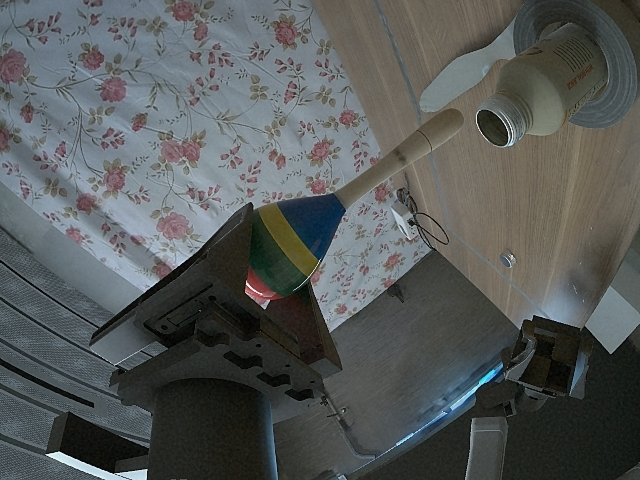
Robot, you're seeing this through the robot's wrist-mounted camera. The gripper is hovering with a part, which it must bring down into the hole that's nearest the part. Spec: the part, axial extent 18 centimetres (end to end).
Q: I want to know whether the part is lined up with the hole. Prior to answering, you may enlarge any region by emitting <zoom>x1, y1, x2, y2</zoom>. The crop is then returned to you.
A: <zoom>360, 0, 540, 180</zoom>
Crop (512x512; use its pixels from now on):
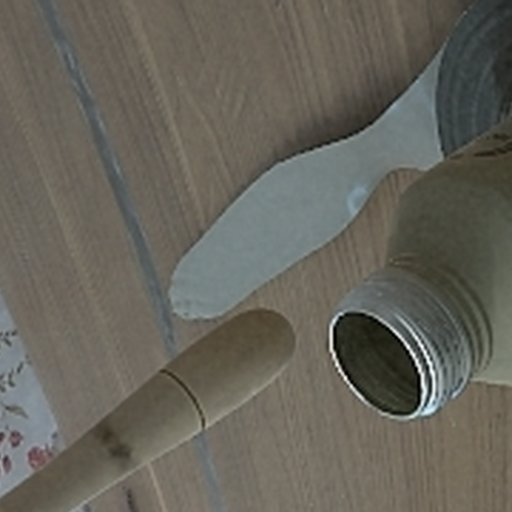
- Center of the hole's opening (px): (375, 364)
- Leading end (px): (286, 324)
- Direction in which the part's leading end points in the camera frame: [0.80, -0.59, -0.06]
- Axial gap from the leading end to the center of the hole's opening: 0.0211 m
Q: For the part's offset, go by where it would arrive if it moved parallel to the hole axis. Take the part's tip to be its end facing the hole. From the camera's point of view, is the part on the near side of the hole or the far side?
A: The near side.
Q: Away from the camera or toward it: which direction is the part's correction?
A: Away from the camera.
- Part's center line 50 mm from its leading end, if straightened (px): (130, 437)
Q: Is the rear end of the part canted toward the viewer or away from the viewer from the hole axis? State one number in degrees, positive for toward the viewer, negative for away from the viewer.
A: -4
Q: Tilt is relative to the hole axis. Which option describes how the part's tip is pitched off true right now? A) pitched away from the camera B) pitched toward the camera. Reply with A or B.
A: B
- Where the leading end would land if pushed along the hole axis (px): (342, 284)
